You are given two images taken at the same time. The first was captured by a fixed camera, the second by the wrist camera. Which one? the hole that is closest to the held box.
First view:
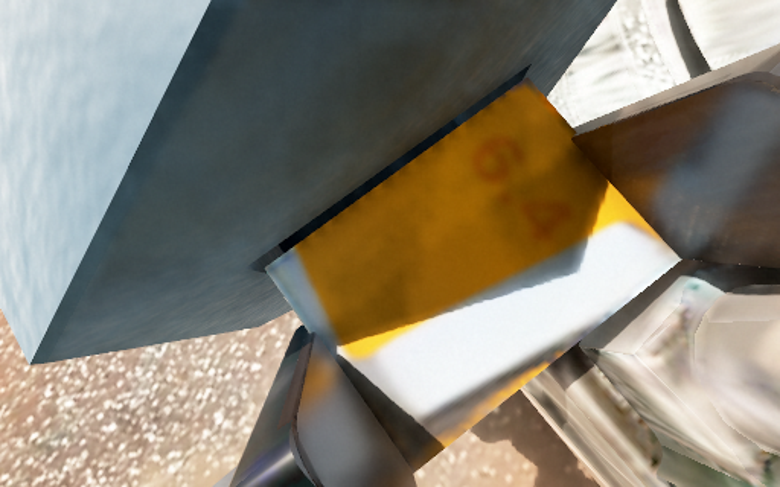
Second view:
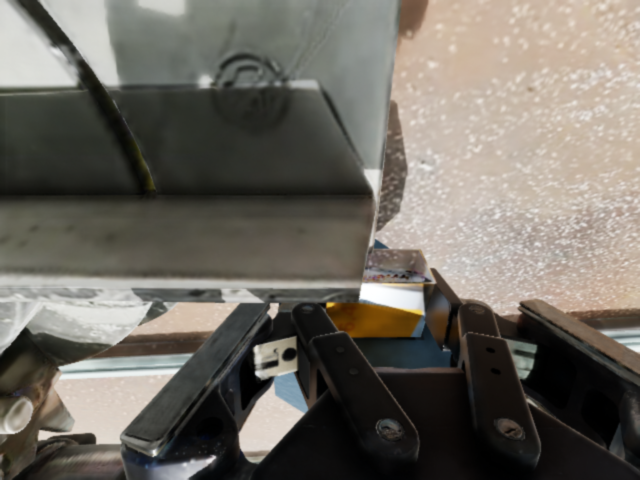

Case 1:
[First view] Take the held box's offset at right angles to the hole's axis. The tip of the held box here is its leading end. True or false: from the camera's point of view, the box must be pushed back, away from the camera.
True
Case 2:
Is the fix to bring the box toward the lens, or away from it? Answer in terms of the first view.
Away from the lens, 2.6 mm.
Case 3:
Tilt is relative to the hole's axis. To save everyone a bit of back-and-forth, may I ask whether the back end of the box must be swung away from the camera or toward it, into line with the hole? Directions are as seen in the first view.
Toward
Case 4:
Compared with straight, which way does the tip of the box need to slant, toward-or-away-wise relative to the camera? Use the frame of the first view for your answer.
Away from the camera
